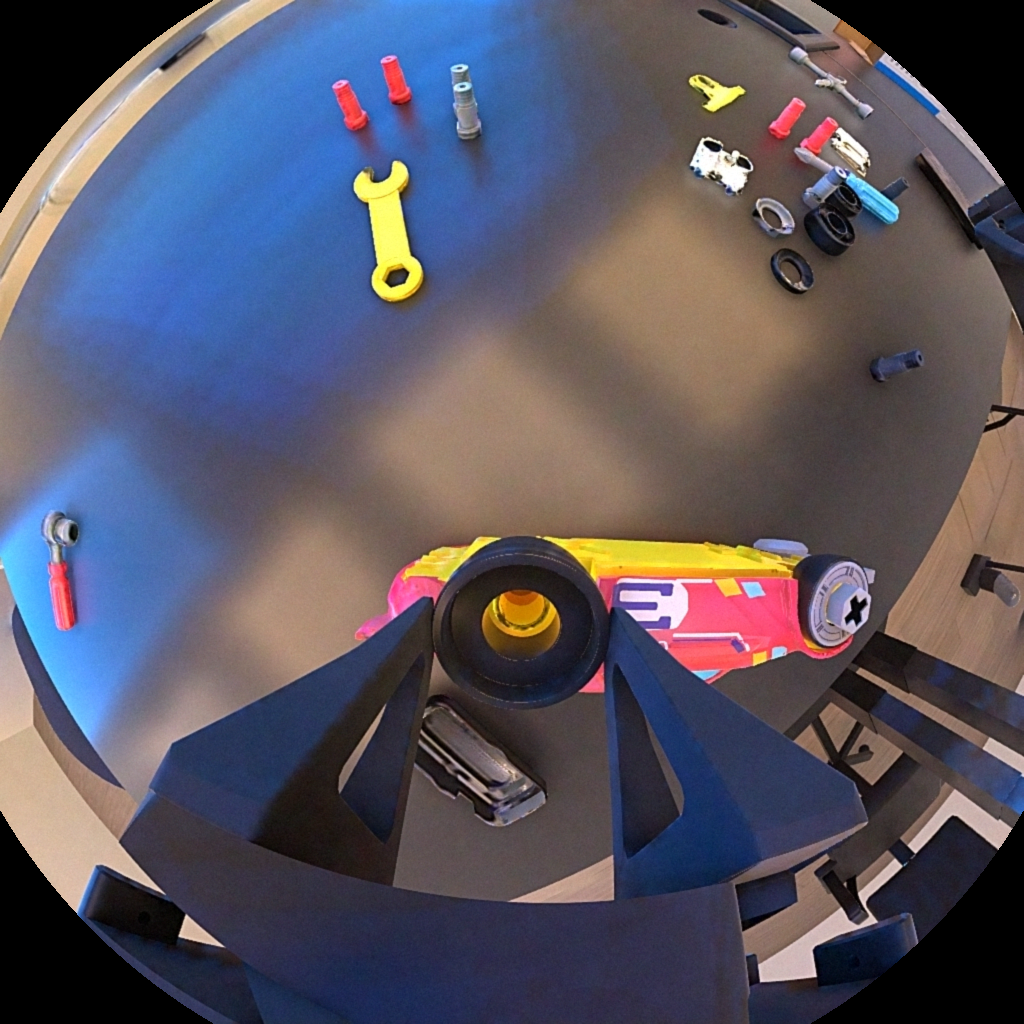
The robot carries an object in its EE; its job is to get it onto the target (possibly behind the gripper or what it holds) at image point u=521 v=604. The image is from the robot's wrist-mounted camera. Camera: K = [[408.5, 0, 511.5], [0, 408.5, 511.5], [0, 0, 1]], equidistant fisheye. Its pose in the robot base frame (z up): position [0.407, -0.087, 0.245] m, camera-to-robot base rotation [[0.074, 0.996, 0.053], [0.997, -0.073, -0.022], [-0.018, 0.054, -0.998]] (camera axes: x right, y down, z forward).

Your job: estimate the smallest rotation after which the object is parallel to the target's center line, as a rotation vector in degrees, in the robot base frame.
[-2, -6, 0]
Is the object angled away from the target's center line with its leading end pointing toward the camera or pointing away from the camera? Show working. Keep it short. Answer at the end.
If it were straight, the object would be seen about 16° from end-on
It's seen about 22° from end-on
Its back end leans 22 - 16 = 6° away from the camera, so its leading end points toward the camera
Answer: toward
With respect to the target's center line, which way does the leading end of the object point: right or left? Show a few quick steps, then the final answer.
Leading end at [522, 605]
20 mm back along its center line: [520, 634]
If it were straight, that would be at [522, 626]
The difference has a component of 2.3 px left
At about 3.84 px/mm, that's 2.3 / 3.84 = 0.6 mm
Its back end leans asin(0.6 / 20) = 2° that way, so its leading end points right
Answer: right
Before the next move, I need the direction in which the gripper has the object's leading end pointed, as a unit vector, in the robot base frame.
[-0.10, 0.04, -0.99]
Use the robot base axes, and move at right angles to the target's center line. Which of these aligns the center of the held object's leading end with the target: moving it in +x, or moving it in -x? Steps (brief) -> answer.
Move right ≈ -0.2 mm, along [0.05, 1.00, 0.00]
Move away from the camera ≈ 4.7 mm, along [1.00, -0.05, 0.00]
x: -0.2 × 0.05 + 4.7 × 1.0 = 4.7 mm
Answer: +x
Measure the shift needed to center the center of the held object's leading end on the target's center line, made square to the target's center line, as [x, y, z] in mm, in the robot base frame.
[4.6, -0.4, 0.0]
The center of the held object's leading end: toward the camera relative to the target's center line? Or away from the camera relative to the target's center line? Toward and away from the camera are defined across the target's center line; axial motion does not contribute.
toward
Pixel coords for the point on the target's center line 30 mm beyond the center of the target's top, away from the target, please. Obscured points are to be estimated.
[522, 634]
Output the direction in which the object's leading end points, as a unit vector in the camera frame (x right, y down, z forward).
[0.05, -0.16, 0.99]
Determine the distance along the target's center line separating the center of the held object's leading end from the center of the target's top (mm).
16.7 mm
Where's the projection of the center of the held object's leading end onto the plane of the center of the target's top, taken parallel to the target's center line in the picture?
[521, 591]
